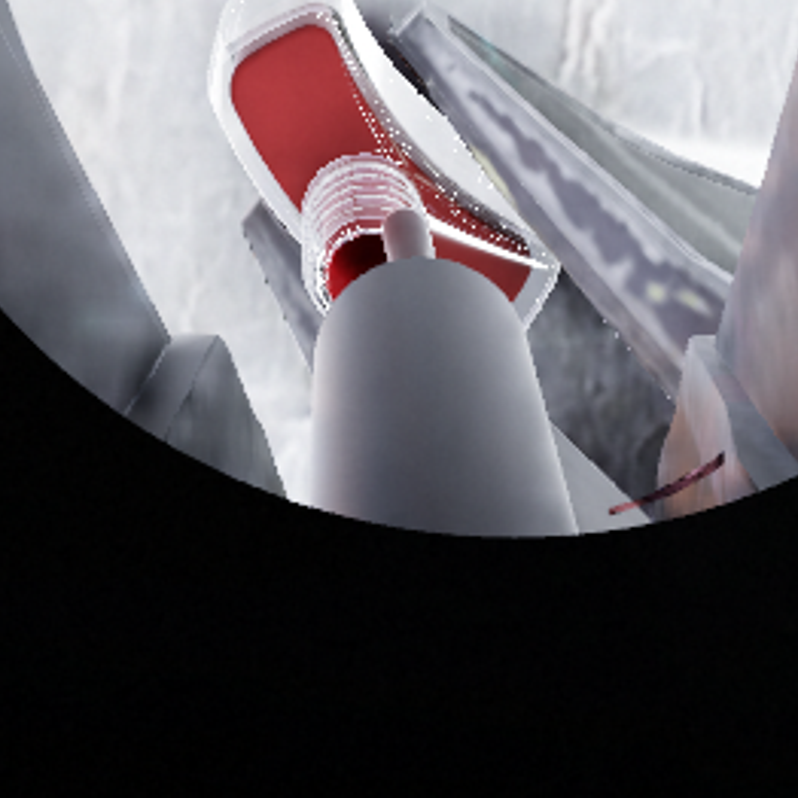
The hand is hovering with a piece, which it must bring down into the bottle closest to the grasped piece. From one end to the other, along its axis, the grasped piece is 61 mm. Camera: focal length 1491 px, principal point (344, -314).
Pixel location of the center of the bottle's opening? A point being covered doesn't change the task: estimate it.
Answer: (369, 276)
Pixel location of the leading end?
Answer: (404, 224)
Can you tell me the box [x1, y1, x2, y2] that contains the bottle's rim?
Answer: [327, 235, 411, 317]
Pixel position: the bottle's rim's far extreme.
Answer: (372, 317)
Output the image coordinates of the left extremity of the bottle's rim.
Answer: (327, 279)
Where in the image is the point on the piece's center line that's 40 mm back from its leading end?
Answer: (431, 481)
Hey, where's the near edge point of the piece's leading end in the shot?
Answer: (402, 202)
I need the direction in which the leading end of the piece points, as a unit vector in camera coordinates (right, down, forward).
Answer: [0.00, -0.02, 1.00]
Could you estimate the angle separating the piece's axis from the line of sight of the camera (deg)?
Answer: 21 degrees
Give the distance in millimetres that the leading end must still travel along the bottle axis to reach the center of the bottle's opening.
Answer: 1.2 mm
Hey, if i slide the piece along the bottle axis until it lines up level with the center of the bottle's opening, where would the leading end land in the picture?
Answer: (403, 219)
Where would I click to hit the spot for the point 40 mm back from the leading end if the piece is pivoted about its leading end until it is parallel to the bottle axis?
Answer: (430, 501)
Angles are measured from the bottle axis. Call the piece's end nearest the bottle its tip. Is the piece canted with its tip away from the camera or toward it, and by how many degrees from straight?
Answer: Tip away from the camera, 2°
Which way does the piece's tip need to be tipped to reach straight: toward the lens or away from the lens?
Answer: Toward the lens, by 2°.
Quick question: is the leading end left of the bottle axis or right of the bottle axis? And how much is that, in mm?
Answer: Right, 3.3 mm
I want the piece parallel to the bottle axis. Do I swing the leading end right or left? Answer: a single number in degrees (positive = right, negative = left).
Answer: 0
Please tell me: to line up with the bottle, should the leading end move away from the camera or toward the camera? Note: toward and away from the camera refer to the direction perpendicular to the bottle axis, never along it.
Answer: Away
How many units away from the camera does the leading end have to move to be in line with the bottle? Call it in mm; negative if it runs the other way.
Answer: 4.9
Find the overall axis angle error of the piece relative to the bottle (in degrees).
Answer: 2 degrees
